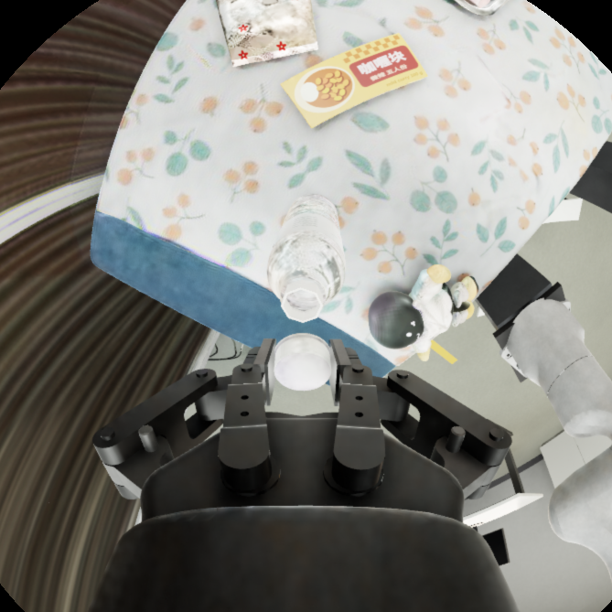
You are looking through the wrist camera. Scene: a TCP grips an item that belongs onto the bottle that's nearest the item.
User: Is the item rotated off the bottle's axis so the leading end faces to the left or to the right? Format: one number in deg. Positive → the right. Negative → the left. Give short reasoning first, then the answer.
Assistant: Leading end at (302, 354)
10 mm back along its center line: (302, 368)
If it were straight, that would be at (301, 368)
The difference has a component of 1.1 px to the right
At about 1.9 px/mm, that's 1.1 / 1.9 = 0.6 mm
Its rear end leans asin(0.6 / 10) = 3° that way, so its leading end points to the left
So: -3
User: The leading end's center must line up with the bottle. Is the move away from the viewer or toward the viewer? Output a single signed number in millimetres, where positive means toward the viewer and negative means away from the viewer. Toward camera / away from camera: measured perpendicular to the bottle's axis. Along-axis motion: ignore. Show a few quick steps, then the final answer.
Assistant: Leading end at (302, 354), bottle at (301, 305)
Gap along the axis ≈ 30.9 mm
Pushed straight on, it lands at (305, 321)
Its miss has a component of 15.3 px away from the viewer
Scale that way ≈ 1.31 px/mm
Offset = 15.3 / 1.31 = 11.7 mm
So: 11.7
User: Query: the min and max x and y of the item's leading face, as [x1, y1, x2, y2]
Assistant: [274, 332, 330, 374]
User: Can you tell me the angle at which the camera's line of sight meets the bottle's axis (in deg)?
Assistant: 34°
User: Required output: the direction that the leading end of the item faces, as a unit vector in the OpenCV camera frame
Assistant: [-0.03, -0.64, 0.77]
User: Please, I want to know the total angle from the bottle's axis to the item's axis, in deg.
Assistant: 3°
